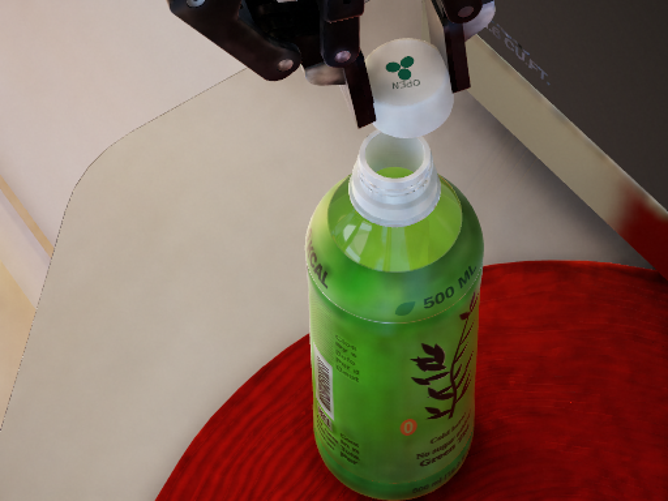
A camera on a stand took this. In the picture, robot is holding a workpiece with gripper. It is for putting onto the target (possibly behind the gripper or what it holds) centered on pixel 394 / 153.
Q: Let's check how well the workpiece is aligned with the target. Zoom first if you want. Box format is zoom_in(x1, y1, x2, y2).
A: zoom_in(290, 40, 500, 250)
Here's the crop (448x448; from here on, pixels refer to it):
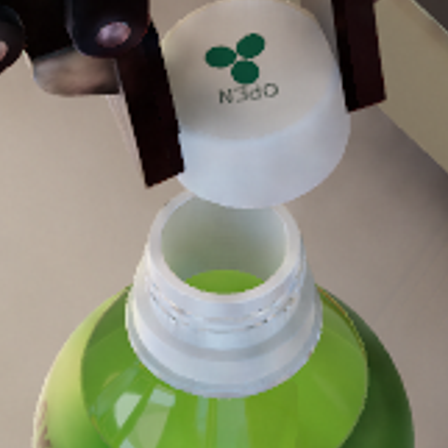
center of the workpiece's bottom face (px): (255, 133)
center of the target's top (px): (224, 241)
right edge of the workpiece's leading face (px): (351, 128)
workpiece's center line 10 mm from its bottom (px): (249, 96)
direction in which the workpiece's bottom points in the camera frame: [0.14, 0.52, 0.84]
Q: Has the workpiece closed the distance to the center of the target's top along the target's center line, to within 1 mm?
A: no
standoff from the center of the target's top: 28.1 mm
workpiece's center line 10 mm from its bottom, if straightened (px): (256, 94)
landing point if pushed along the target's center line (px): (254, 239)
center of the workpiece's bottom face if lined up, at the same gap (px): (225, 135)
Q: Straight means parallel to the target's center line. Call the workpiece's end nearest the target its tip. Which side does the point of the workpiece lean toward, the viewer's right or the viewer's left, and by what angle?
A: The viewer's right, 7°
